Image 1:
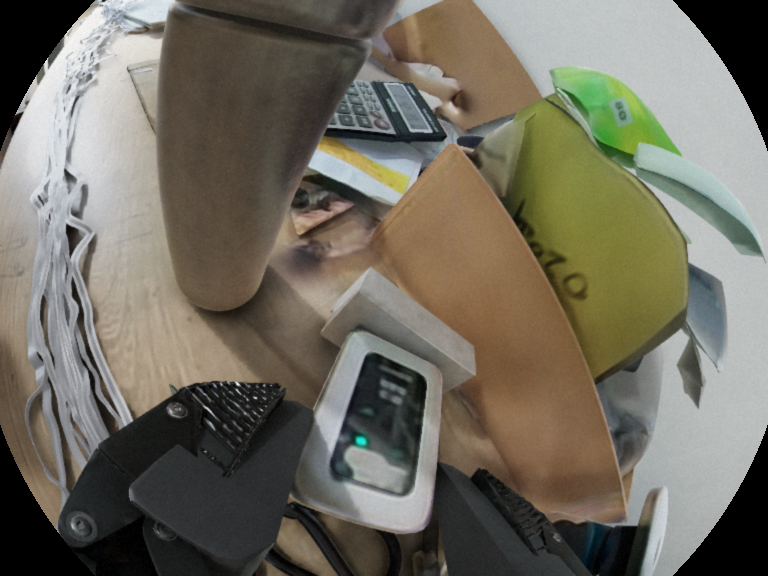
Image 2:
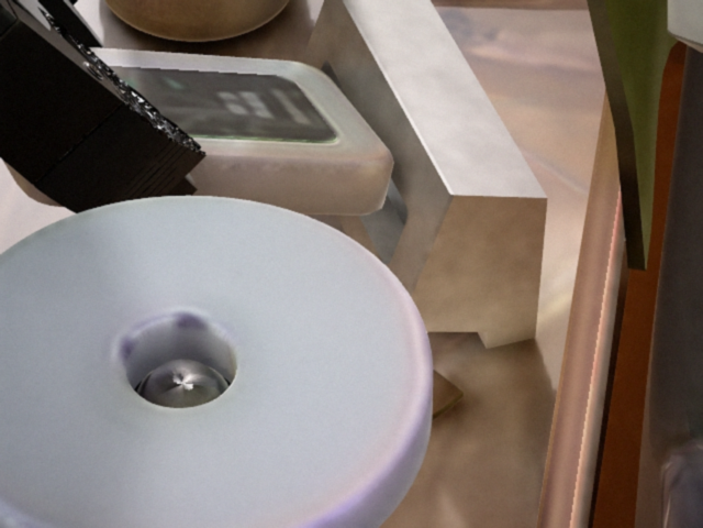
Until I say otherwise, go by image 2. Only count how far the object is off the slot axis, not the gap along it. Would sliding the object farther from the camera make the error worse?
No
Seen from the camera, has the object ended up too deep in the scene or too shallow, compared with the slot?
Too shallow
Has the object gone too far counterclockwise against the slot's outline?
Yes
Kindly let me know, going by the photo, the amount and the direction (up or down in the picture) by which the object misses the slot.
Up, 6.3 mm
